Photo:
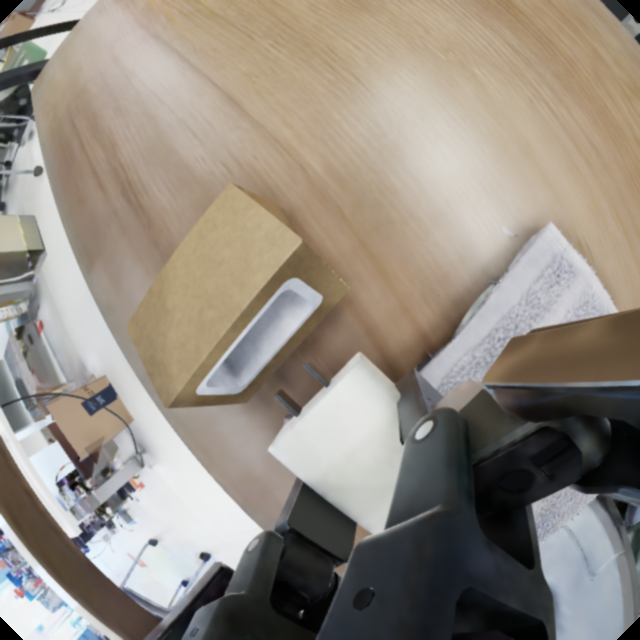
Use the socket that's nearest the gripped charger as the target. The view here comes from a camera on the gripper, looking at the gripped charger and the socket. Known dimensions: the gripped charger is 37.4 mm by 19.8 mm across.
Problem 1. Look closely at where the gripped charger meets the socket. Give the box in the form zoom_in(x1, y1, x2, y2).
zoom_in(130, 240, 440, 550)
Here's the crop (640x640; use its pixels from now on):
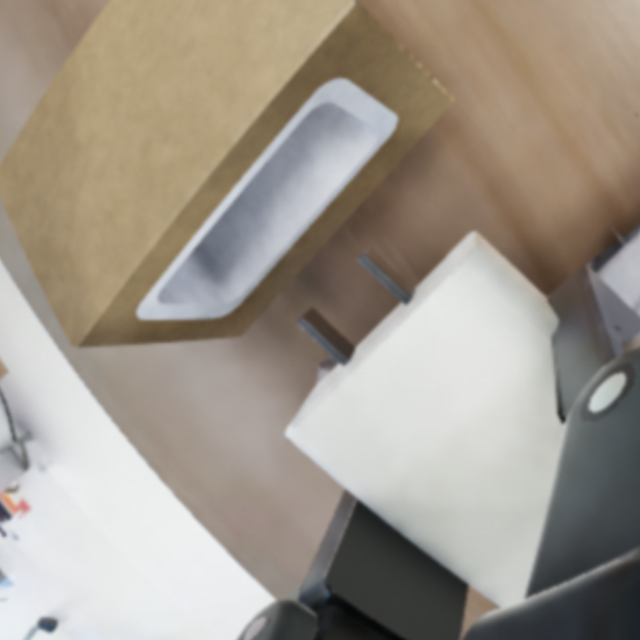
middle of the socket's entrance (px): (270, 216)
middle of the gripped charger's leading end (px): (333, 284)
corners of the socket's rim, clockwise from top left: (322, 96), (384, 134), (233, 304), (149, 304)
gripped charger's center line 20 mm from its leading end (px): (436, 380)
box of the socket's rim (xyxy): [149, 96, 384, 304]
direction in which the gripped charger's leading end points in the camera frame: [-0.72, -0.69, 0.07]
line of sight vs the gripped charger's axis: 90°
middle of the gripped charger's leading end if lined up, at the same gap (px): (327, 284)
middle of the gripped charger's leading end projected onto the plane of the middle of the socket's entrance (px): (276, 217)

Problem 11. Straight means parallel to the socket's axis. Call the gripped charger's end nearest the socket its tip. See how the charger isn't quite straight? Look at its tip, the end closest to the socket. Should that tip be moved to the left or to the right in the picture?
Right

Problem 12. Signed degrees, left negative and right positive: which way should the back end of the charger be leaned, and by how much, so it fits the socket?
-6°

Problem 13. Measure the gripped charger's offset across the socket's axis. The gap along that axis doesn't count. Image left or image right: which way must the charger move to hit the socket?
Image left

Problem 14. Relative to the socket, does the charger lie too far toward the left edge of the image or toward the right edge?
It lies too far toward the right edge.

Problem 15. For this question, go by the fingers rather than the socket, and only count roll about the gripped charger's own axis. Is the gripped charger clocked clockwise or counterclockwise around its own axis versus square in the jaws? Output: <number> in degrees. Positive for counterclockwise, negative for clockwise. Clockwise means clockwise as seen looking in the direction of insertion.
-9

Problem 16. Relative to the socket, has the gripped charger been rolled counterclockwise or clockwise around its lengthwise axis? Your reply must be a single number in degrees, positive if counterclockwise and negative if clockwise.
-2

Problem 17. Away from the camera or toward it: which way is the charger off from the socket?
away

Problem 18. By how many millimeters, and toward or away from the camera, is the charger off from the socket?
1.7 mm away from the camera.

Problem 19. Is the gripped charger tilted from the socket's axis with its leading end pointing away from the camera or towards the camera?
towards
